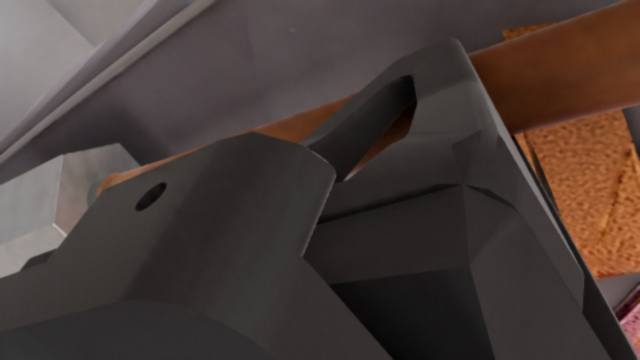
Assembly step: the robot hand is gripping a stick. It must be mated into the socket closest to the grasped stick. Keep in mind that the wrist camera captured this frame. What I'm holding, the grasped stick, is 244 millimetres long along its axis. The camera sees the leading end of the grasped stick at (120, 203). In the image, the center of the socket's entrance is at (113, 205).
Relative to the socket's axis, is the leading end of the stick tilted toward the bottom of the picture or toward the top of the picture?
up
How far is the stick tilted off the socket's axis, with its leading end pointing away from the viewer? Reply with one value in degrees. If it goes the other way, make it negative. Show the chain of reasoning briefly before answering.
If it were straight, the stick would be seen about 39° from end-on
It's seen about 32° from end-on
Its tail end leans 39 - 32 = 7° toward the viewer, so its leading end points away from the viewer
Answer: 7
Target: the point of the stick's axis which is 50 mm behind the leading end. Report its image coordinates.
(216, 175)
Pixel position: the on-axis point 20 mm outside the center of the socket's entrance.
(151, 189)
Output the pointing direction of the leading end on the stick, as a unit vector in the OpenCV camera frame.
[-0.73, 0.18, 0.66]
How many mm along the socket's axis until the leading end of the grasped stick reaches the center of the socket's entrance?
3.4 mm
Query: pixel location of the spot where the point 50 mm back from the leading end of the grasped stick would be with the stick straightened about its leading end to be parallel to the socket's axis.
(227, 161)
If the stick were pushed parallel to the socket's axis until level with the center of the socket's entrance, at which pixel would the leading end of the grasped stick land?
(114, 205)
